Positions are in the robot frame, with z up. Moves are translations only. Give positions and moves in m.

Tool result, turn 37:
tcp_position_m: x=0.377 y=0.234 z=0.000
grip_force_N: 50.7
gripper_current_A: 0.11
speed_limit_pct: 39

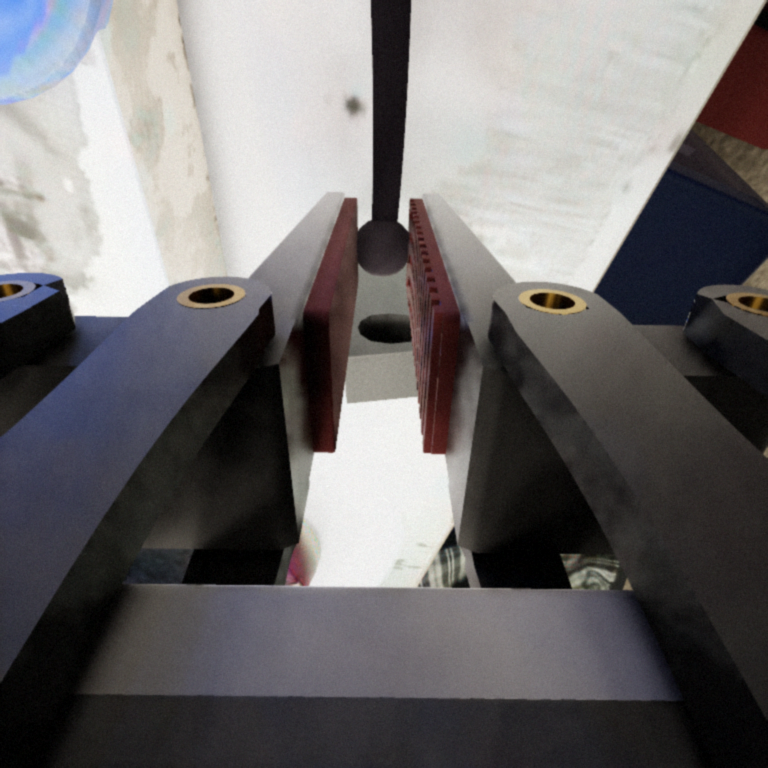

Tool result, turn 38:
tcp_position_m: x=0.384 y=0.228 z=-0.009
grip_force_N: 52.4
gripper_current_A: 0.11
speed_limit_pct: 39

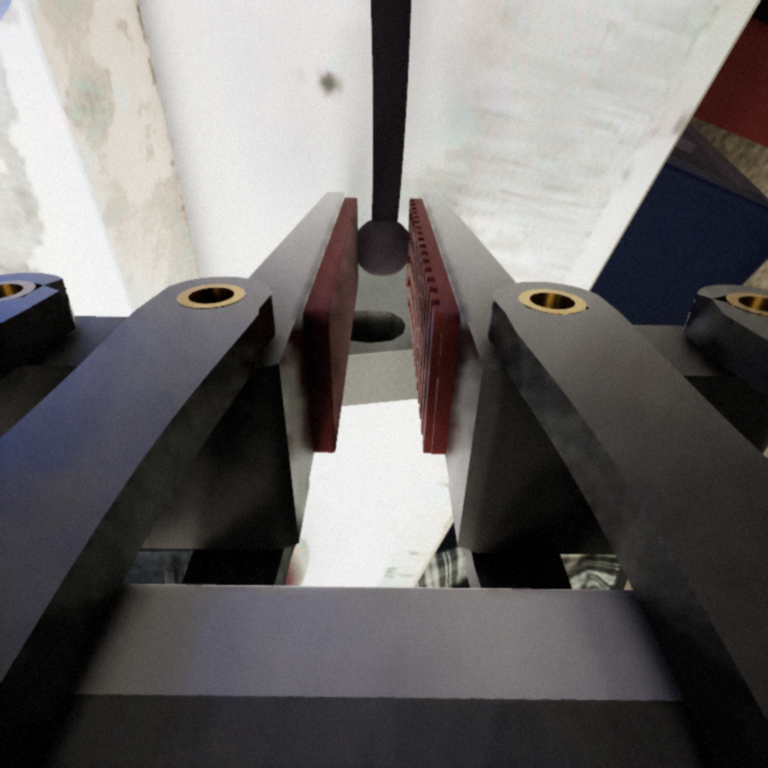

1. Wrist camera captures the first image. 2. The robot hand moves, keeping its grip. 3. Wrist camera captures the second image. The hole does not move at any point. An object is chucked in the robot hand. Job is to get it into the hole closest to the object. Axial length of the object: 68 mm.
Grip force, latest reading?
52.4 N
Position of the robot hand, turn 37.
x=0.377 y=0.234 z=0.000
